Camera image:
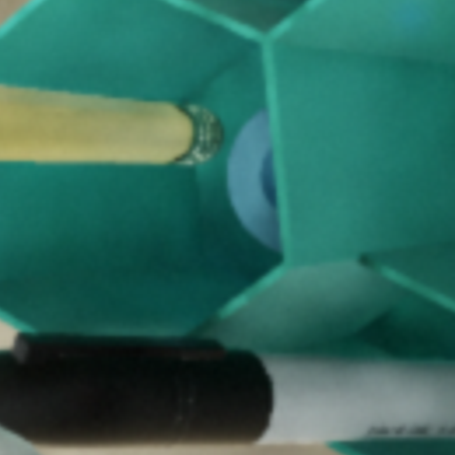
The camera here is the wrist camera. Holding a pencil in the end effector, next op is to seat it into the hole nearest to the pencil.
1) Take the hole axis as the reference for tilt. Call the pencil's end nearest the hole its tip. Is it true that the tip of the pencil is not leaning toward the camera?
Yes
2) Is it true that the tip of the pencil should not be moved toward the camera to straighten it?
No
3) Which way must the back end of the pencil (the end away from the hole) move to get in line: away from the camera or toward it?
Away from the camera
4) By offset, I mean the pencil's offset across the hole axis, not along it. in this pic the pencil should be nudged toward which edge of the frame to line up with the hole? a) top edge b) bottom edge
b
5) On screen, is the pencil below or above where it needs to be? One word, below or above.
above
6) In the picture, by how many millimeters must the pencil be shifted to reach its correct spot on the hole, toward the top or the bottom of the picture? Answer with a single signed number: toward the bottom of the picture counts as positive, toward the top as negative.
+6.1 mm
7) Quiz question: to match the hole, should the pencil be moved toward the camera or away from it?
Away from it
